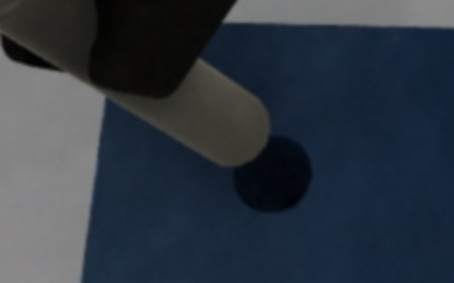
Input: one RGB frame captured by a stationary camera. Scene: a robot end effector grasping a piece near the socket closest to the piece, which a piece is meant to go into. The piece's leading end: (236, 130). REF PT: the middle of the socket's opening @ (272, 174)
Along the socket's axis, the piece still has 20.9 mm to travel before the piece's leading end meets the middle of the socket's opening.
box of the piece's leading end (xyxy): [200, 94, 273, 168]
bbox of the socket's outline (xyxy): [232, 136, 312, 212]
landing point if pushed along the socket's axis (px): (277, 184)

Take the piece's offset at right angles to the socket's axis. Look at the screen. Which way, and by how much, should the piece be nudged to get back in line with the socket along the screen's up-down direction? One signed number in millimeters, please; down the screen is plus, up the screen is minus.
-1 mm

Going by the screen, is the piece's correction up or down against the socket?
The correction is up on the screen.

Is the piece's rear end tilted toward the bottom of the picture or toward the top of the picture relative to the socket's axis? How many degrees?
4 degrees down

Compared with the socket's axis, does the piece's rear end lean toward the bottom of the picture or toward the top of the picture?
down
